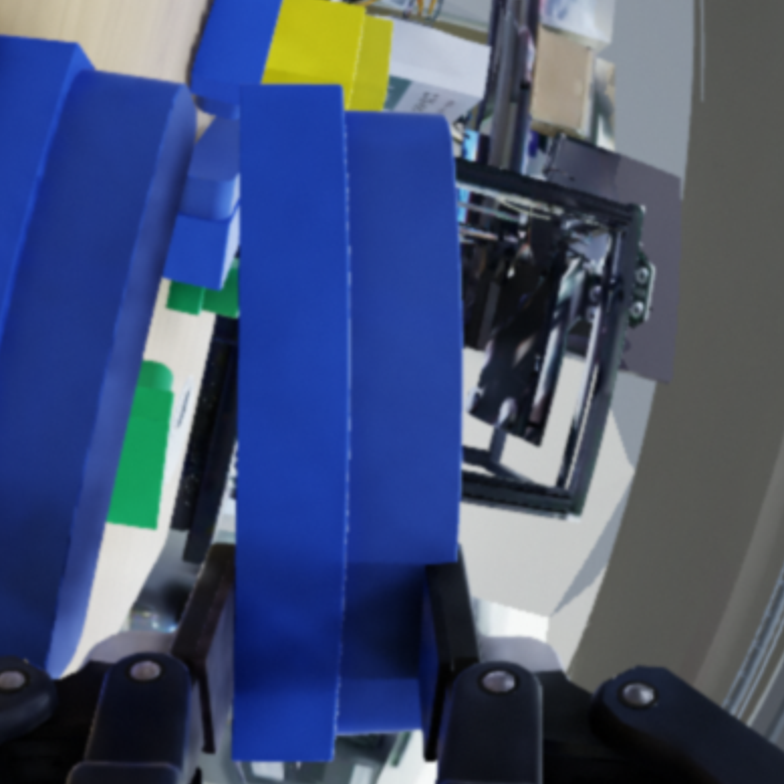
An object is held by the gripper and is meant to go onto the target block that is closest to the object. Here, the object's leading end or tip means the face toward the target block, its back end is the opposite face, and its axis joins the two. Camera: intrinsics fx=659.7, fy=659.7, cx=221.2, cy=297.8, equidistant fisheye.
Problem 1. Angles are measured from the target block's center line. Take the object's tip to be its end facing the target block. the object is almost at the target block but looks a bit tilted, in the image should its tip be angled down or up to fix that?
its tip should be angled up.

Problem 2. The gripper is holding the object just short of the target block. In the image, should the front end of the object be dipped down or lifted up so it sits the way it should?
up

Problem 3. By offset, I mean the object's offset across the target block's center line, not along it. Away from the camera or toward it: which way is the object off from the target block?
away

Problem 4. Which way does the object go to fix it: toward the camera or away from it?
Toward the camera, 3.1 mm.
